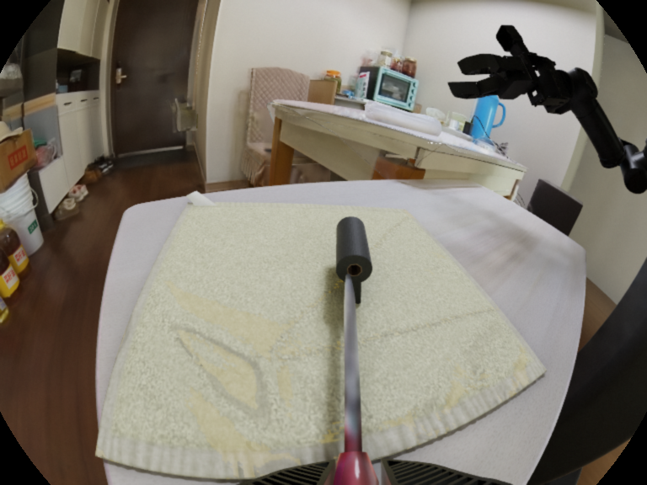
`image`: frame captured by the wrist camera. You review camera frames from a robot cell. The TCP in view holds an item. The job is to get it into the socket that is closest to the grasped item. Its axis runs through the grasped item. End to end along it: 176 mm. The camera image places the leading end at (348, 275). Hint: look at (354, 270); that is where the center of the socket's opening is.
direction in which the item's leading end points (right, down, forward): [0.06, -0.53, 0.85]
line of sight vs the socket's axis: 38 deg
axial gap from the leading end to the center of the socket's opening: 2 mm
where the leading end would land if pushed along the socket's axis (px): (348, 273)
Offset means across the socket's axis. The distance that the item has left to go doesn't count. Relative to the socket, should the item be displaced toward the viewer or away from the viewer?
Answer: Toward the viewer
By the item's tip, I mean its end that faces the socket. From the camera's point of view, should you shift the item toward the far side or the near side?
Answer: The near side
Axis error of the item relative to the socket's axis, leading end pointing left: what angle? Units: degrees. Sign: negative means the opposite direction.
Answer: -1
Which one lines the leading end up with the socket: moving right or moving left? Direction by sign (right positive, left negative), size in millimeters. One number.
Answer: 4
